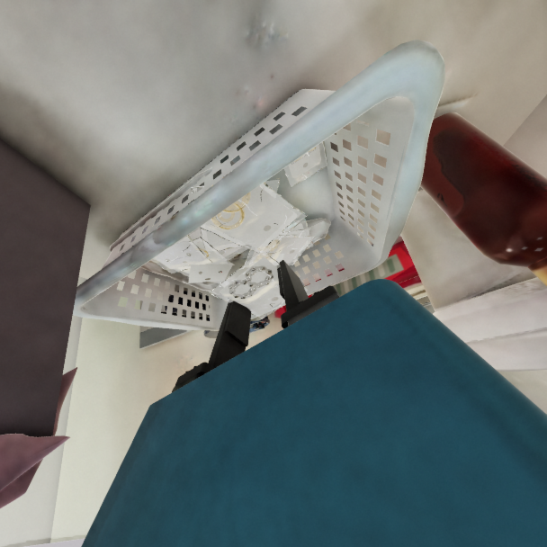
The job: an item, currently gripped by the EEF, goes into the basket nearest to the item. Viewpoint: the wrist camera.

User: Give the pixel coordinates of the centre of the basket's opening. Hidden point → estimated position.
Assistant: (258, 283)

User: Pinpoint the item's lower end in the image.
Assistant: (263, 291)

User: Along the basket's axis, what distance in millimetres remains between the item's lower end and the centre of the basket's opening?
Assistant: 13.5 mm

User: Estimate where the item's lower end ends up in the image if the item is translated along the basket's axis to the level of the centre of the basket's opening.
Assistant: (259, 278)

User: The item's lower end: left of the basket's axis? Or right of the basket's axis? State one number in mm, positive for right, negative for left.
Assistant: +2.5

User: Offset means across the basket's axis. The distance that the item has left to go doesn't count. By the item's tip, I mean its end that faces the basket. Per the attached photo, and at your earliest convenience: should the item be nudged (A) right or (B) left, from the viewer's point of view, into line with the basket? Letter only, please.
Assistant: B

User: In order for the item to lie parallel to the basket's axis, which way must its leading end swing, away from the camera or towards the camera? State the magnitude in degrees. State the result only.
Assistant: 16.7° towards

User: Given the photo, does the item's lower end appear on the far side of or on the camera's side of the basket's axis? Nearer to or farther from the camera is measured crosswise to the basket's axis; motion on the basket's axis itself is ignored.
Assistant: Camera's side

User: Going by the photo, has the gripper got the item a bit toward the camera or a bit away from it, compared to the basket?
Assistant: A bit toward the camera, 9.5 mm.
